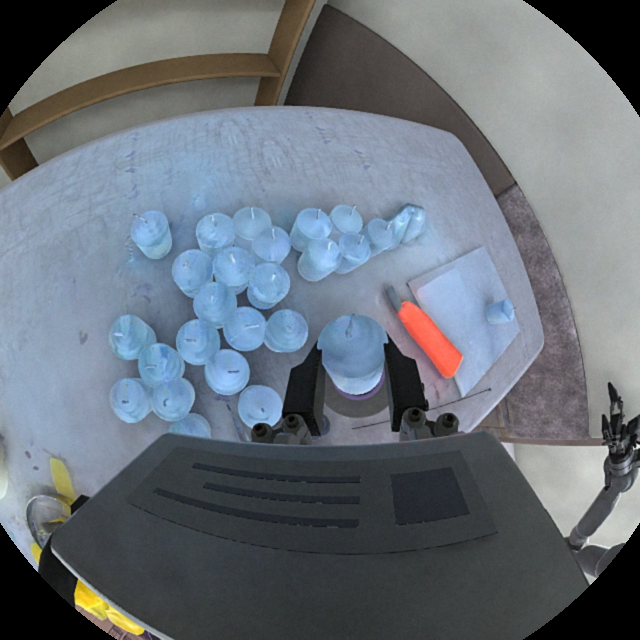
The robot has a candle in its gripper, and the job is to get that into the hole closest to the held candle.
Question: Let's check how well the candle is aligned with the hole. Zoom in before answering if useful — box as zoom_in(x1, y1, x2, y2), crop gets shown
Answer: zoom_in(290, 280, 430, 420)
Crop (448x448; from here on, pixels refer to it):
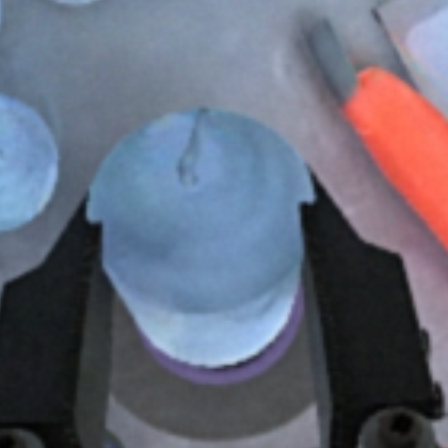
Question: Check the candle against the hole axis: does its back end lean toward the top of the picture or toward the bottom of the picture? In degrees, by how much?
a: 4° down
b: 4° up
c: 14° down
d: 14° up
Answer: d
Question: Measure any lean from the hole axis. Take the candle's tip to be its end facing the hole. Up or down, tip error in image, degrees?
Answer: Down 14°
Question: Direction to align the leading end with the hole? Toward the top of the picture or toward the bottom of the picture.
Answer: up
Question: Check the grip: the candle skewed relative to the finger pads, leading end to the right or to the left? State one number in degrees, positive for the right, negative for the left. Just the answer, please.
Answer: 0
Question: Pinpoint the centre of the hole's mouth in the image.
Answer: (217, 298)
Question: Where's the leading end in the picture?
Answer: (213, 292)
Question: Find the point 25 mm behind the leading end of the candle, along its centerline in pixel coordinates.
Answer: (205, 242)
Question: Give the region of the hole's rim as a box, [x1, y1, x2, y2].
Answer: [145, 228, 289, 370]
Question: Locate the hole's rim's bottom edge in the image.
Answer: (219, 370)
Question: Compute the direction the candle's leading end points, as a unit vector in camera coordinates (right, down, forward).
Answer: [0.18, 0.54, 0.83]
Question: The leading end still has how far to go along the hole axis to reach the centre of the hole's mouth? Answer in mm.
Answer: Can't tell exactly from nearly end-on: probably 18 to 40 mm. A look from the side would settle it.
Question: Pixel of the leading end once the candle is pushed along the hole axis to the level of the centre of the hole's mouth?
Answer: (220, 308)
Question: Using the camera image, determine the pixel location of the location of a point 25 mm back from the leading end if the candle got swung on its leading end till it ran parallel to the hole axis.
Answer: (206, 275)
